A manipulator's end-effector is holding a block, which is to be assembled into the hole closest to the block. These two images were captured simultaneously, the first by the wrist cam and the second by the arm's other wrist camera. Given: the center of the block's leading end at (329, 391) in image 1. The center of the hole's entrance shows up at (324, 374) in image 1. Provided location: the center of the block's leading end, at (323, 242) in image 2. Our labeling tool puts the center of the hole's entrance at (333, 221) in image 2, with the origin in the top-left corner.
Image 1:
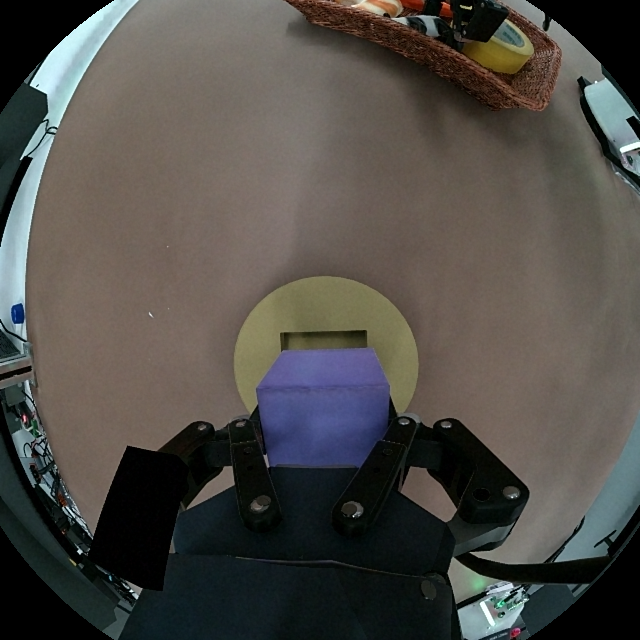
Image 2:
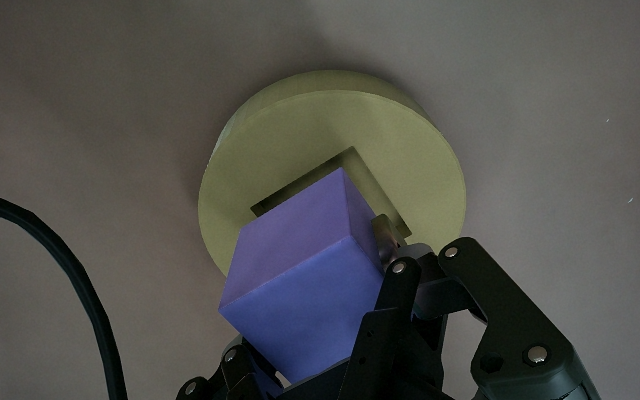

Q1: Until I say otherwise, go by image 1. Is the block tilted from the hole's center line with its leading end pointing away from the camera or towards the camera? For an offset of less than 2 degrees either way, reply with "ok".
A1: Towards
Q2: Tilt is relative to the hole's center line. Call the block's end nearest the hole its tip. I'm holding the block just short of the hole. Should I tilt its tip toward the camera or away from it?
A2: Away from the camera.
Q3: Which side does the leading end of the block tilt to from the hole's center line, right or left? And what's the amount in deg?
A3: 0 degrees
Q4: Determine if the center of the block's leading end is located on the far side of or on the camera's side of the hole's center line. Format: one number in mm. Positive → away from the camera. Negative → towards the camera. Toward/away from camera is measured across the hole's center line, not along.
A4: 5
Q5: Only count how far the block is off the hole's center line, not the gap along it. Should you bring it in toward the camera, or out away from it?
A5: In toward the camera
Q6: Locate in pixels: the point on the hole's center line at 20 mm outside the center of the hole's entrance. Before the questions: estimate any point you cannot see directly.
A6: (323, 383)
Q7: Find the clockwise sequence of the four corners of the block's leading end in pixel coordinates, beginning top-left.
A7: (282, 350), (373, 347), (371, 426), (290, 427)
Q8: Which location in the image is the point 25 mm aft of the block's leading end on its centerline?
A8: (327, 408)
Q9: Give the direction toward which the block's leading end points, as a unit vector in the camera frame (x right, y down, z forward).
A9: [0.07, -0.17, 0.98]
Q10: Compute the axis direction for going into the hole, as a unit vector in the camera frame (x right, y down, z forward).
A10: [0.06, -0.12, 0.99]
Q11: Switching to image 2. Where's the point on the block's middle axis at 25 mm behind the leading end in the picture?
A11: (325, 272)
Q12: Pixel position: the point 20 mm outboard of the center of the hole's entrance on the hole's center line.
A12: (335, 242)
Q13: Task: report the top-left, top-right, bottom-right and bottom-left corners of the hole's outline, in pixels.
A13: (249, 207), (352, 145), (412, 234), (316, 284)
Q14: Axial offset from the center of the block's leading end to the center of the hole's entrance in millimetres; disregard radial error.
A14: 22 mm
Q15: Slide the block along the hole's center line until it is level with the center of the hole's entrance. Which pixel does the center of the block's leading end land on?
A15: (322, 218)
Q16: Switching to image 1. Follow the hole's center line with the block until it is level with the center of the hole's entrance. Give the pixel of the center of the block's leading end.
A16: (330, 380)
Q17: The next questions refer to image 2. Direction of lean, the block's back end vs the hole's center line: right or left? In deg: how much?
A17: 1 degree left
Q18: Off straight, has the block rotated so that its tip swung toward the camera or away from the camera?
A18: Away from the camera
